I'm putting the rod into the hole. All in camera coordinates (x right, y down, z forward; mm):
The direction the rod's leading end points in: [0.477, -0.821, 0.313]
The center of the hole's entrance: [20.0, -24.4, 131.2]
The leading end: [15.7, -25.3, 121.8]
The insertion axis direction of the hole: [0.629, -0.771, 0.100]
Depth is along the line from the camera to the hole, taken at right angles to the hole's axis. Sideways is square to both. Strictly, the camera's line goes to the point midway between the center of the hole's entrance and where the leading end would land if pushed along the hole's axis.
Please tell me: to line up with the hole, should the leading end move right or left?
Right
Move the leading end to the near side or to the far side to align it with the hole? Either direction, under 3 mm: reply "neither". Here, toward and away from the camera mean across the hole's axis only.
Far side
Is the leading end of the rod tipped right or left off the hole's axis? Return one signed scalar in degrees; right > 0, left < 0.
-8
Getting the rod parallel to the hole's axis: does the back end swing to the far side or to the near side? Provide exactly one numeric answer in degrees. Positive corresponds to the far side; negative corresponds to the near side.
+13
